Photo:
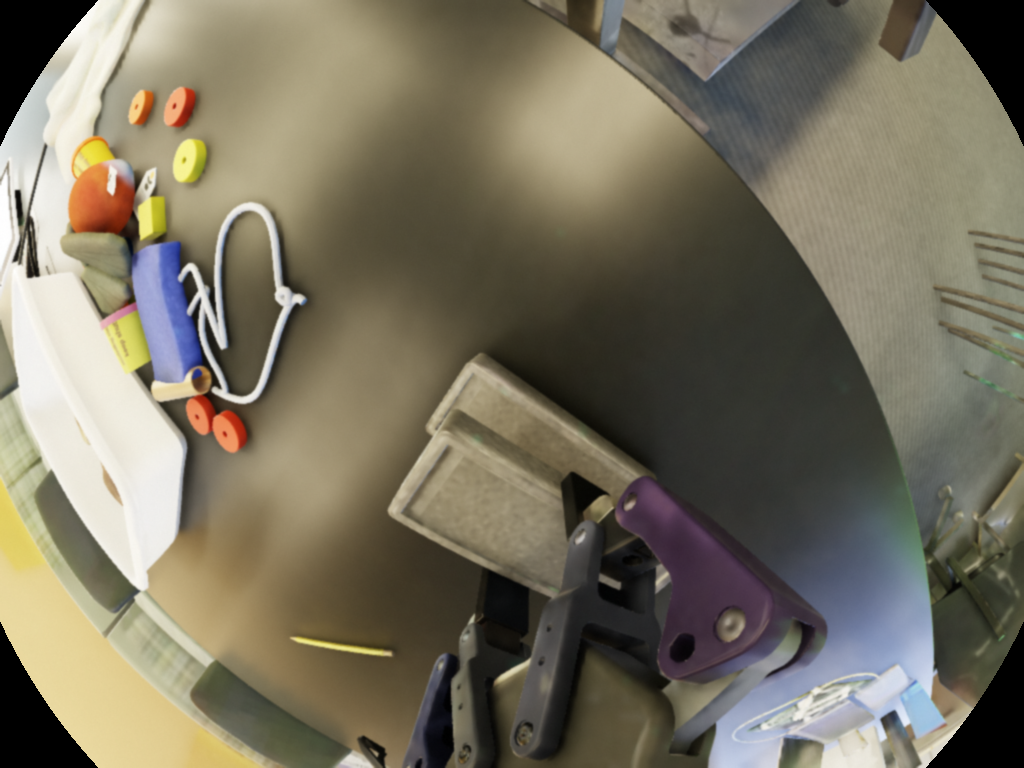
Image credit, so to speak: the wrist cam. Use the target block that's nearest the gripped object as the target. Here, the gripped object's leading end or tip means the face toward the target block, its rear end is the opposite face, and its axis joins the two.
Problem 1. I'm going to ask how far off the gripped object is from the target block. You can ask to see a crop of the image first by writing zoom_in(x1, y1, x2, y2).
zoom_in(370, 280, 790, 700)
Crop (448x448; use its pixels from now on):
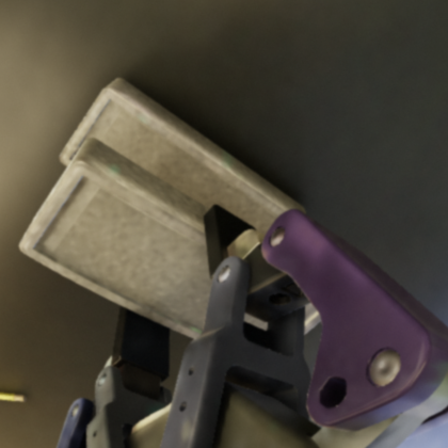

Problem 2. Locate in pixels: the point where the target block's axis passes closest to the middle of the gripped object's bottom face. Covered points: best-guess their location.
(184,230)

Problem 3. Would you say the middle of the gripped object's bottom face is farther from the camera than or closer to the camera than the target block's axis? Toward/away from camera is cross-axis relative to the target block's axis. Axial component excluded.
Farther

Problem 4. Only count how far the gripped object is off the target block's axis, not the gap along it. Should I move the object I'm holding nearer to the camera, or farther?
I should move it nearer.

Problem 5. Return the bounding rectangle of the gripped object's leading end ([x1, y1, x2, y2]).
[37, 134, 316, 326]

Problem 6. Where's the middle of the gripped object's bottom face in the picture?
(185,248)

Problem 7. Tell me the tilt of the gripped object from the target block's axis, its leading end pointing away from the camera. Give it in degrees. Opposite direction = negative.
2

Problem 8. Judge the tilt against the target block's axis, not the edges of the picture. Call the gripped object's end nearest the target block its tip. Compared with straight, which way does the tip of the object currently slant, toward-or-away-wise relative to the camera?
Away from the camera

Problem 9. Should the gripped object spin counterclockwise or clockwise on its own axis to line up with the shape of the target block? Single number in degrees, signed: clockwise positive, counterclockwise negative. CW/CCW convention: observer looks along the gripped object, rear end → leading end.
0

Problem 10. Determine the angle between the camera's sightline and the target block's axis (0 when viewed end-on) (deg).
32 degrees

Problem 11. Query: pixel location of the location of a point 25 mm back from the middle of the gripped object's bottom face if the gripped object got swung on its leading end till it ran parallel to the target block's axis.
(179,287)

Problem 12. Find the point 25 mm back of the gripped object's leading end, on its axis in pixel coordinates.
(188,286)

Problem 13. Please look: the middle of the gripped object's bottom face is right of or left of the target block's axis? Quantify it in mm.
Right, 2 mm

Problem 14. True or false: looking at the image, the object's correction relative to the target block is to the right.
False

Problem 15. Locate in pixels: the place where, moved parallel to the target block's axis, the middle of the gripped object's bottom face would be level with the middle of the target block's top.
(189,216)

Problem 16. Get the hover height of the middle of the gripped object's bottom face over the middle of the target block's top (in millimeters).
25 mm

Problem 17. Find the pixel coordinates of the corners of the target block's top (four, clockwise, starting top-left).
(105,83), (317,231), (253,287), (55,160)

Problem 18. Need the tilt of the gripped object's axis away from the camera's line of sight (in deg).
38 degrees

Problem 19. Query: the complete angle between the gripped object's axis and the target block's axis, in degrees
8 degrees
